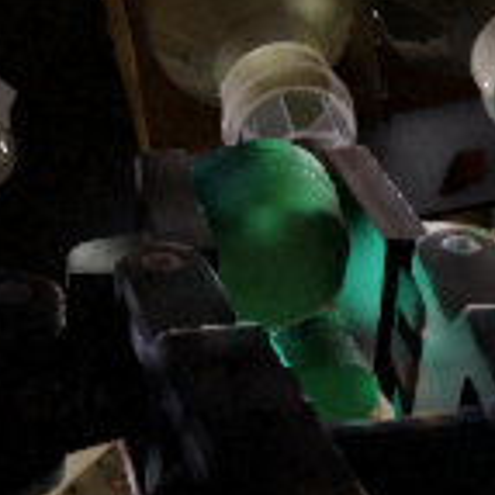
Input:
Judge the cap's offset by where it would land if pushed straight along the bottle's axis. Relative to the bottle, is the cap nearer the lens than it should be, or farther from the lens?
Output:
Nearer

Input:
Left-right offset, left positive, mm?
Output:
9.9 mm
